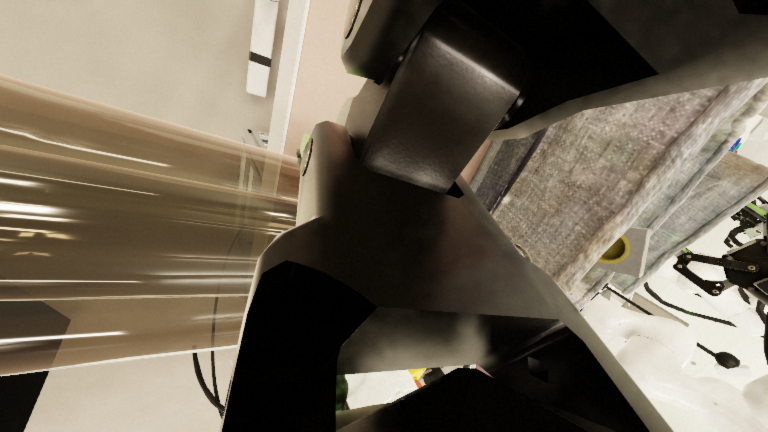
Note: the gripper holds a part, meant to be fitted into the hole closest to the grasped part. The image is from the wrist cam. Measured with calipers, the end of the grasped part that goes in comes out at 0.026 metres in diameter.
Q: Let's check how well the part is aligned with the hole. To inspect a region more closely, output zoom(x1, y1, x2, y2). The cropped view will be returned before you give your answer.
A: zoom(460, 120, 680, 340)
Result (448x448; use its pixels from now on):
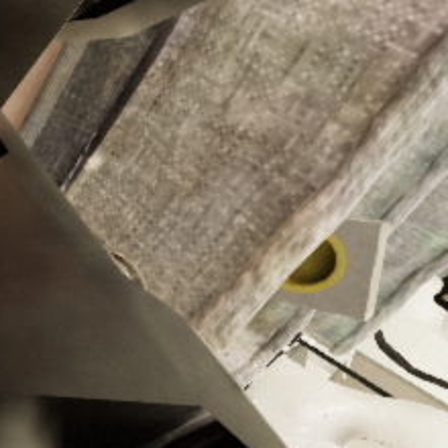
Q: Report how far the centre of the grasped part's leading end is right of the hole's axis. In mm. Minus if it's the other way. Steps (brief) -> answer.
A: Leading end at (103, 295), hole at (297, 256)
Gap along the axis ≈ 183.9 mm
Pushed straight in, it lands at (301, 242)
Its miss has a component of 3.5 px right
Scale that way ≈ 2.64 px/mm
Offset = 3.5 / 2.64 = 1.3 mm
Final answer: 1.3
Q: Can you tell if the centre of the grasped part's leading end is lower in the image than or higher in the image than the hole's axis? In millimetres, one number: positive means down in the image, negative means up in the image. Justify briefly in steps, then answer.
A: Leading end at (103, 295), hole at (297, 256)
Gap along the axis ≈ 183.9 mm
Pushed straight in, it lands at (301, 242)
Its miss has a component of 14.6 px up in the image
Scale that way ≈ 2.03 px/mm
Offset = 14.6 / 2.03 = 7.2 mm
Final answer: -7.2
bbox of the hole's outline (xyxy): [261, 227, 336, 285]
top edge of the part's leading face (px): (109, 251)
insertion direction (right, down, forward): [0.81, -0.03, 0.58]
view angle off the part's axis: 28 degrees
